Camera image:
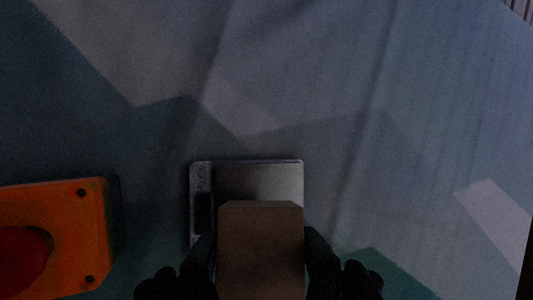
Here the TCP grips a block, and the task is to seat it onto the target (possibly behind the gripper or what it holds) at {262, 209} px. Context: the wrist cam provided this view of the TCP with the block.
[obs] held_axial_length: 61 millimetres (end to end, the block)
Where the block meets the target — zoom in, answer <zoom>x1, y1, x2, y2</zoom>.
<zoom>120, 100, 320, 300</zoom>
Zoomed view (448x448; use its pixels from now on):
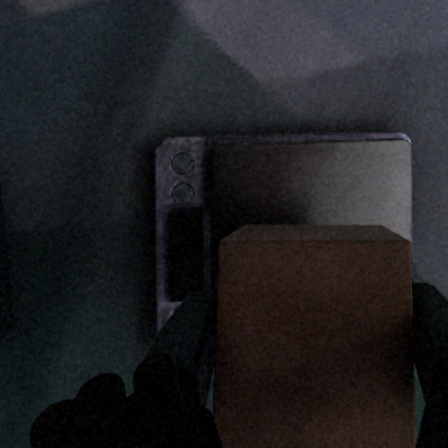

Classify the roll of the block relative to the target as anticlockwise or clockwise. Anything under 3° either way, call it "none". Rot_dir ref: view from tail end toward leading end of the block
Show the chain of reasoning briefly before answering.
Across its leading end, its midline runs from (241, 299) to (384, 297)
Matched to the target, that would run from (241, 301) to (383, 295)
So it's rolled about 2° clockwise
Answer: none

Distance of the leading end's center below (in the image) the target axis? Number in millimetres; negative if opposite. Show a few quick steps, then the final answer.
Leading end at (313, 298), target at (318, 245)
Gap along the axis ≈ 30.6 mm
Pushed straight on, it lands at (295, 274)
Its miss has a component of 27.2 px toward the bottom of the picture
Scale that way ≈ 2.09 px/mm
Offset = 27.2 / 2.09 = 13.0 mm
Answer: 13.0

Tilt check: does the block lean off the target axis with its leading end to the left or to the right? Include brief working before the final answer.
Leading end at (313, 298)
50 mm back along its center line: (315, 334)
If it were straight, that would be at (355, 356)
The difference has a component of 38.8 px to the left
At about 3.02 px/mm, that's 38.8 / 3.02 = 12.8 mm
Its tail end leans asin(12.8 / 50) = 15° that way, so its leading end points to the right
Answer: right

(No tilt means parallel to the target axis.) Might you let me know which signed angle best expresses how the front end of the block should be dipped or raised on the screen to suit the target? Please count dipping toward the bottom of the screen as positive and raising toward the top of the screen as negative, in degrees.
-9°

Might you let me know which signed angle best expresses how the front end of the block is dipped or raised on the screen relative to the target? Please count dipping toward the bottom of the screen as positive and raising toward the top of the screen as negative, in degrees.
+9°
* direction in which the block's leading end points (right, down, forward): [-0.04, 0.14, 0.99]
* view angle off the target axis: 23°
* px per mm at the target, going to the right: 2.0
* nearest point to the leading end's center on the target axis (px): (338, 264)
